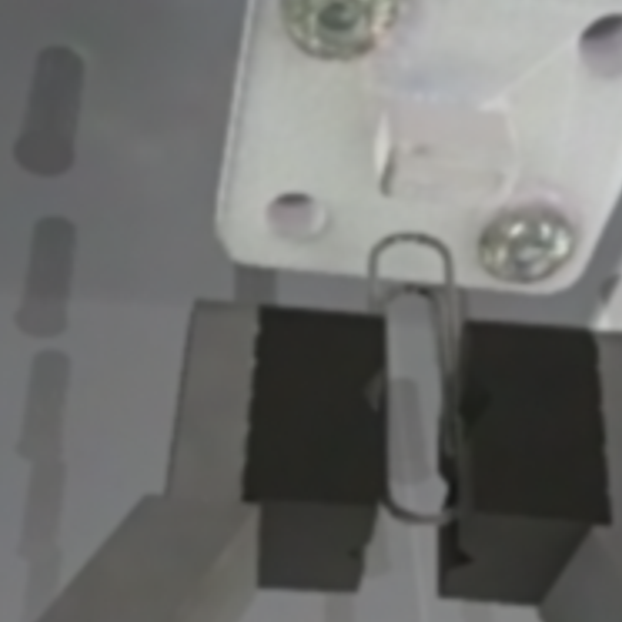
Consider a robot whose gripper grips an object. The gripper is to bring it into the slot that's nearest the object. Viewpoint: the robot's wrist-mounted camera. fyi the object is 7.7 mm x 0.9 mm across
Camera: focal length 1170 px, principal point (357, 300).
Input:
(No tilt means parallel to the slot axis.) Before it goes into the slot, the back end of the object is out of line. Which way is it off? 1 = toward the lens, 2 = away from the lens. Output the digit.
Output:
1
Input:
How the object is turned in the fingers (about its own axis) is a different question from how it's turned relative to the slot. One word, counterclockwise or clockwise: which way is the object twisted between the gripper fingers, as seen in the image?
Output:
counterclockwise
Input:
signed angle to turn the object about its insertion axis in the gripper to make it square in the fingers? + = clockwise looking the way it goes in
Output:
+6°
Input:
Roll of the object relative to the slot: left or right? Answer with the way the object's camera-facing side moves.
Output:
Left
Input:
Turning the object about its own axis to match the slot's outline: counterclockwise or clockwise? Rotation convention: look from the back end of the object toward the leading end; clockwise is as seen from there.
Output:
Clockwise
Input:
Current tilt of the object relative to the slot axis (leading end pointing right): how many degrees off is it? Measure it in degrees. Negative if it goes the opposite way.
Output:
4
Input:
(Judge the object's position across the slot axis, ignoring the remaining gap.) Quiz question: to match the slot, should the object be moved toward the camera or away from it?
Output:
Toward it
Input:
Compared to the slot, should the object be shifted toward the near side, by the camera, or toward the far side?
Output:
Toward the near side, 4 mm.
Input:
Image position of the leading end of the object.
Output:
(409, 234)
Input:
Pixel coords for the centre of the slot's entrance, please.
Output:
(450, 176)
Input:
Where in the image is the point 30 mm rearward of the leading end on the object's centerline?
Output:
(417, 476)
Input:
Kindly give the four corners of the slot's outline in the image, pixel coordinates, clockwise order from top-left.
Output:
(402, 161), (504, 173), (497, 191), (396, 180)
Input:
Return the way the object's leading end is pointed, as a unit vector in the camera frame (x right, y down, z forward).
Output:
[0.02, -0.64, 0.77]
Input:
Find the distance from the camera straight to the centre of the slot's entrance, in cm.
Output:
10.9 cm
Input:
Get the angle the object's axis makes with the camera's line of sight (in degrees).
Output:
36°
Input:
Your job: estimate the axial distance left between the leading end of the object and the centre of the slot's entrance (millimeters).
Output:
3 mm
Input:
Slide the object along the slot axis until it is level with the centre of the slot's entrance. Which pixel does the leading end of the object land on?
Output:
(407, 214)
